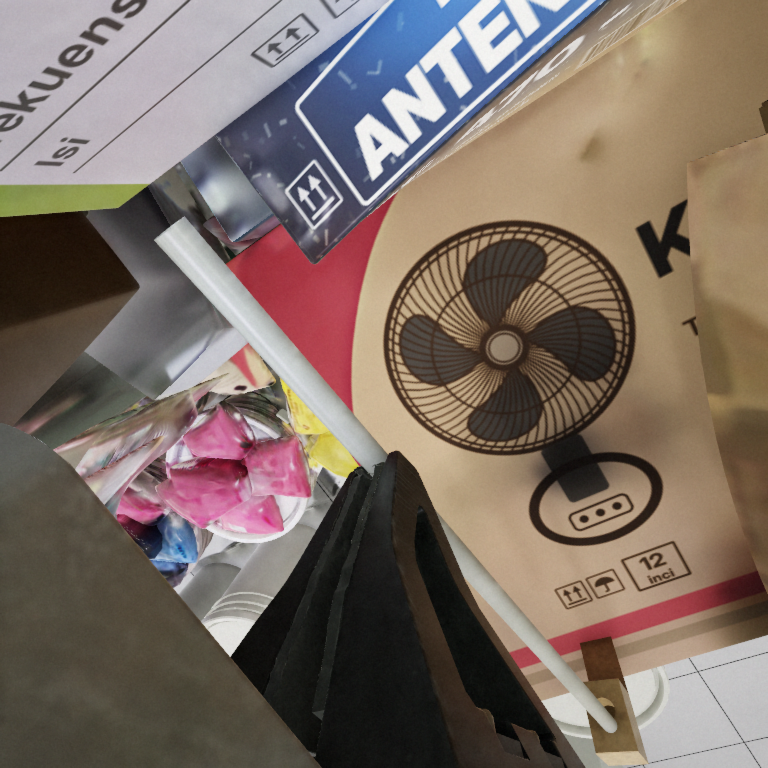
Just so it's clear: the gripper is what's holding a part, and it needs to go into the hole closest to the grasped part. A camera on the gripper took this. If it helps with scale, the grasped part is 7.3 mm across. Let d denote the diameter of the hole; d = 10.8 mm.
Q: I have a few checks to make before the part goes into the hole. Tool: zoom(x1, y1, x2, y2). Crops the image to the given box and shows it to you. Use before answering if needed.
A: zoom(550, 650, 650, 750)
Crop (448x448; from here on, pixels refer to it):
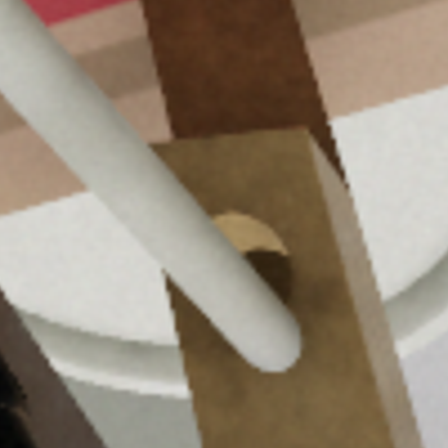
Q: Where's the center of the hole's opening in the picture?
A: [242, 267]
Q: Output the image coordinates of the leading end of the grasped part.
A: [266, 333]
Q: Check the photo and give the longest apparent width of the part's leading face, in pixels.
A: 80
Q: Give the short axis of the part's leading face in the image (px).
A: 64
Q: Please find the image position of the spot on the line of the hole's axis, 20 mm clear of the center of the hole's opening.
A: [202, 218]
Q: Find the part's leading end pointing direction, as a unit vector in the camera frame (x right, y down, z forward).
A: [0.52, 0.68, 0.51]
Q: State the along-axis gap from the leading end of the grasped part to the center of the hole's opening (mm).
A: 1.4
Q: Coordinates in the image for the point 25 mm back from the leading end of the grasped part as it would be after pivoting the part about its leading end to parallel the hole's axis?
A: [216, 274]
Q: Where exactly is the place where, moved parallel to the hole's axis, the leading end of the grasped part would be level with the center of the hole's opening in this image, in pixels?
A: [269, 336]
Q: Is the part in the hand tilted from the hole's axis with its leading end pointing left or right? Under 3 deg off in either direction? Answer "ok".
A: ok
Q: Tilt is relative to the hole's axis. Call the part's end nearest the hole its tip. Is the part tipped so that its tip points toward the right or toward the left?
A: Its tip points toward the right.
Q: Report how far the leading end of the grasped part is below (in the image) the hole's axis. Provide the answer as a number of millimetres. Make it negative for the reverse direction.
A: 6.9
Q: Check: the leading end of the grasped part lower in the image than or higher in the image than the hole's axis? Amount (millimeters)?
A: 6.9 mm lower
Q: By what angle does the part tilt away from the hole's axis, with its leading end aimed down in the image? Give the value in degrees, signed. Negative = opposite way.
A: 3
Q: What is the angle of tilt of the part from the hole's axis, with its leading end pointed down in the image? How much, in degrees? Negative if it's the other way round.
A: 3
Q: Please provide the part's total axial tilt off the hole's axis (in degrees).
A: 4
